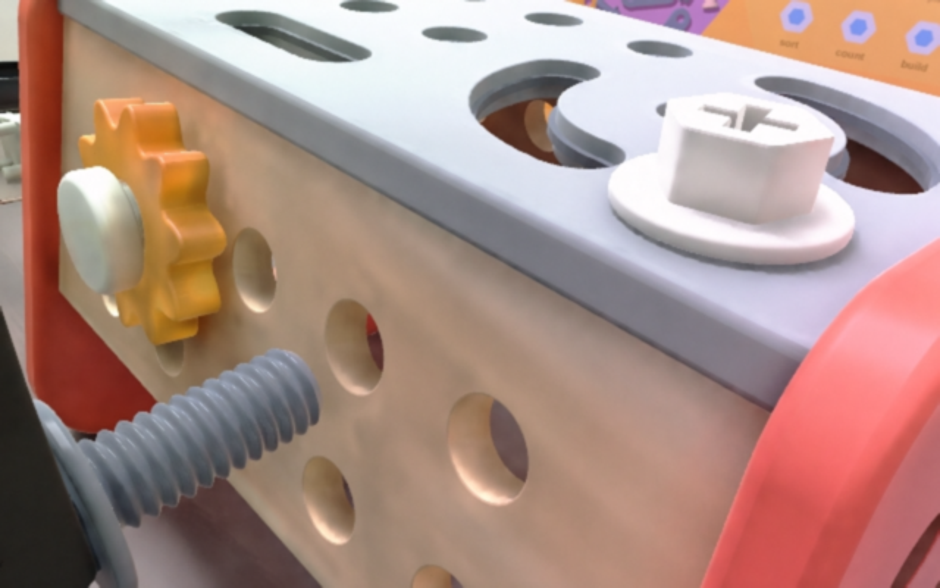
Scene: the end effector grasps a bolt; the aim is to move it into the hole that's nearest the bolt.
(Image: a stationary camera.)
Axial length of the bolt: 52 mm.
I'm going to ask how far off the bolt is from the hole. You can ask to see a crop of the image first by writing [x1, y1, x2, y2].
[0, 48, 540, 588]
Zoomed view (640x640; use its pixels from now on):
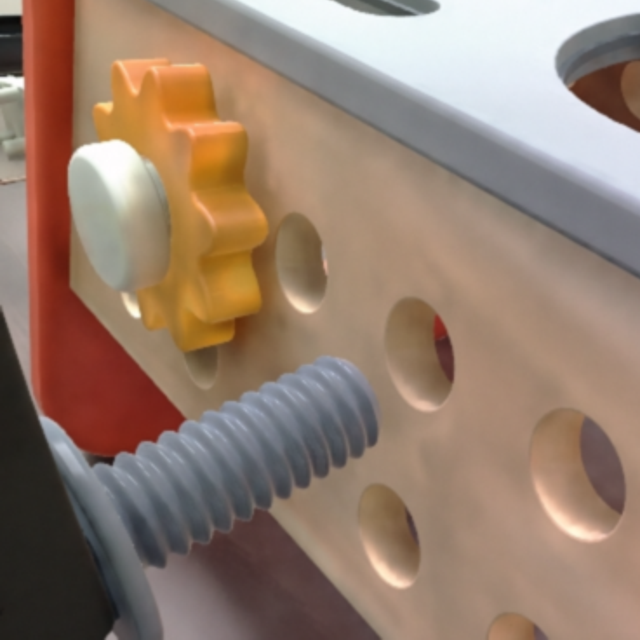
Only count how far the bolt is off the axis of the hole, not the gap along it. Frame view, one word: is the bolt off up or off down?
down
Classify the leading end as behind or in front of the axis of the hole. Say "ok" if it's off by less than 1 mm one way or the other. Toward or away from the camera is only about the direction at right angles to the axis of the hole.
Behind
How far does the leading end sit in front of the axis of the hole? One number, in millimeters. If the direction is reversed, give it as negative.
-5
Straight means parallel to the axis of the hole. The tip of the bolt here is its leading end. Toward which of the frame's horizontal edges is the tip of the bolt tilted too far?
Toward the top edge
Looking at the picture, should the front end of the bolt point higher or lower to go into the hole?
lower
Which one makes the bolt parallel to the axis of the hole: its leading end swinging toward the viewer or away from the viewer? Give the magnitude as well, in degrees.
Away, 7 degrees
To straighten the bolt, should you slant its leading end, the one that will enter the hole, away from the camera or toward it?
away
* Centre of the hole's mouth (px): (418, 354)
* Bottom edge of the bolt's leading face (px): (378, 441)
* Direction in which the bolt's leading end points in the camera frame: [0.72, -0.37, 0.58]
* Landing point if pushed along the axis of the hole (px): (404, 386)
